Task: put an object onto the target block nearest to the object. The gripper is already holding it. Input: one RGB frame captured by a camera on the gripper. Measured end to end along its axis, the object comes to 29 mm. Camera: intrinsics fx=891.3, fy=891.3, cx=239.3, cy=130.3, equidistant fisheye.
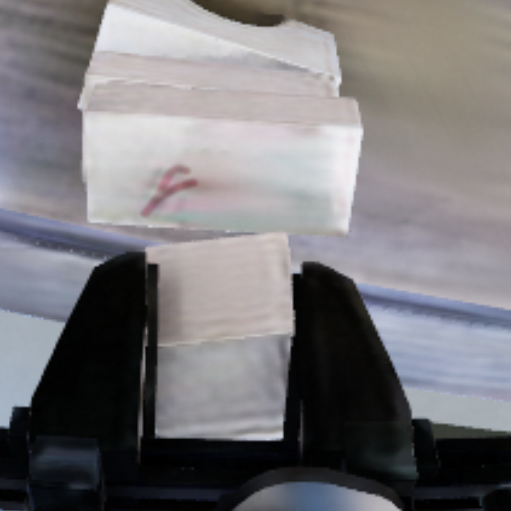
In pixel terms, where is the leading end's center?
(224, 291)
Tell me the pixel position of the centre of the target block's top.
(220, 178)
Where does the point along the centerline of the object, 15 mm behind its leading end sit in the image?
(224, 341)
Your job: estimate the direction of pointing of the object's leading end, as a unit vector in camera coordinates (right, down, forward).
[-0.01, -0.51, 0.86]
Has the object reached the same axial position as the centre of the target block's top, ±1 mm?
No
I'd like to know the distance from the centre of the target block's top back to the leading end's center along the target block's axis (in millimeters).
22.6
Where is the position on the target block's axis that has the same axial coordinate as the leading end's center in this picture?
(215, 239)
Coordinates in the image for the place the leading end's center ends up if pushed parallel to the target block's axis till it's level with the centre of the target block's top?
(227, 227)
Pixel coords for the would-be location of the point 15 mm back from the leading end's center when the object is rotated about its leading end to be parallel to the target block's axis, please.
(222, 340)
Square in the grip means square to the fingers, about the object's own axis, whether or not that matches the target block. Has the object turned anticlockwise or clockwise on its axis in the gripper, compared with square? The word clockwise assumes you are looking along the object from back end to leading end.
Anticlockwise
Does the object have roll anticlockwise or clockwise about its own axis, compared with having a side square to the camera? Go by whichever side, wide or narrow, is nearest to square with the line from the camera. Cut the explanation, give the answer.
Anticlockwise
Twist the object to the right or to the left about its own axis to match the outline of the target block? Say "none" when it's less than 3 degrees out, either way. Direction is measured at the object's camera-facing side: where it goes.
Right
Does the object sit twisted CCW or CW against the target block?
It sits twisted 11° CCW.
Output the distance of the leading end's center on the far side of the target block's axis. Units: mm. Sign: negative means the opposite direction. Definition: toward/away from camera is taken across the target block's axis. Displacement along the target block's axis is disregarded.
13.0
